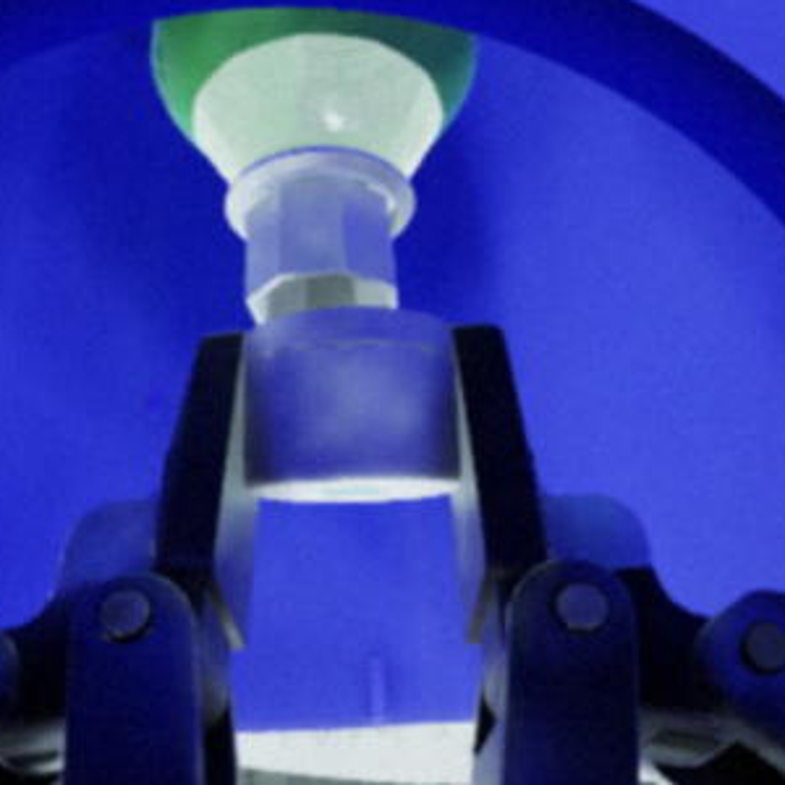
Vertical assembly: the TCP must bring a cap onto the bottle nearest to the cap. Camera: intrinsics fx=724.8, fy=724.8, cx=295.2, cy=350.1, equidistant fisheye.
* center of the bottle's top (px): [324, 307]
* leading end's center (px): [350, 341]
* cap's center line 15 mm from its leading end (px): [353, 449]
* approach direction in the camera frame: [-0.01, -0.92, 0.40]
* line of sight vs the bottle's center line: 63°
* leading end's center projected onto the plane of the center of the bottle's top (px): [347, 272]
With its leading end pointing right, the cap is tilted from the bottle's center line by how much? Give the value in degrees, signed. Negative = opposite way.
1
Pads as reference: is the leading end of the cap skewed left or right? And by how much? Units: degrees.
0°
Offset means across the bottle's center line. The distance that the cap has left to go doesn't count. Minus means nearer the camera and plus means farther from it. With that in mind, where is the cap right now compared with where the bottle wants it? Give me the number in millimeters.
-10.9 mm
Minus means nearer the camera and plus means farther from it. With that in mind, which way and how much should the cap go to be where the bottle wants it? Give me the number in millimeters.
+10.9 mm
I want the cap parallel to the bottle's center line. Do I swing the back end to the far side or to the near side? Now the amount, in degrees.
6° to the near side
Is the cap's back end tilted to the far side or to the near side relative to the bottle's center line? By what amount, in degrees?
6° to the far side
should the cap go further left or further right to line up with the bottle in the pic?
further left
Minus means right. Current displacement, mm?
-3.7 mm
